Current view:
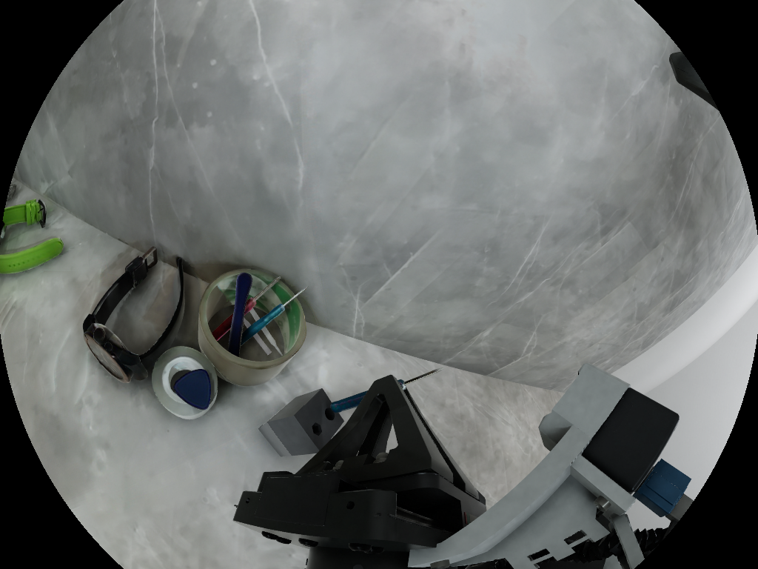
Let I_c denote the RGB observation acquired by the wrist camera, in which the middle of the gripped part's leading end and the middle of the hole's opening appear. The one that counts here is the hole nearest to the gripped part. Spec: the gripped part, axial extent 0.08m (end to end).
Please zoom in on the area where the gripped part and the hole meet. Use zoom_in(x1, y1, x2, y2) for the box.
zoom_in(290, 370, 390, 470)
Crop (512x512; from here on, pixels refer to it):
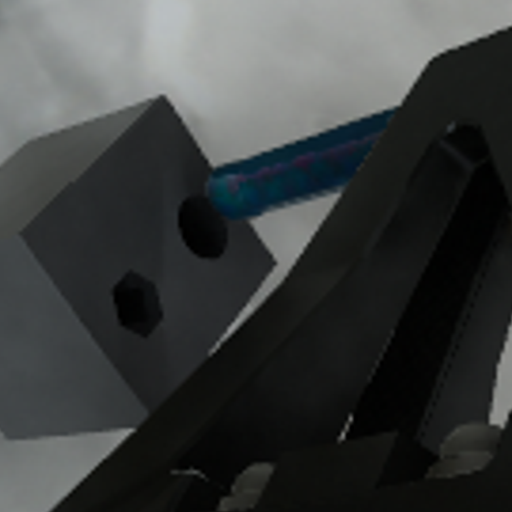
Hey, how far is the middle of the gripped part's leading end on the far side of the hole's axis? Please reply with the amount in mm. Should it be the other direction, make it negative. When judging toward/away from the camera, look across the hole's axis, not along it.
3
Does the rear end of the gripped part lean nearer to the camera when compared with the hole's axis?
No
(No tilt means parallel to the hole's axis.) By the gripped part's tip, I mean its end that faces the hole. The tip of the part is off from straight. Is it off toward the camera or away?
toward
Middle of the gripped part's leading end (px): [217, 196]
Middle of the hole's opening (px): [203, 227]
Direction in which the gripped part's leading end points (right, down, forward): [-0.84, 0.46, 0.30]
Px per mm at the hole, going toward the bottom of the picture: 7.5
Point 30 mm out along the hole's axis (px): [384, 176]
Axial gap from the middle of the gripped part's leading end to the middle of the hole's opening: 1 mm
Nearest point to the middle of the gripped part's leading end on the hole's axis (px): [209, 226]
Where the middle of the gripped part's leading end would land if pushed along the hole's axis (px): [211, 198]
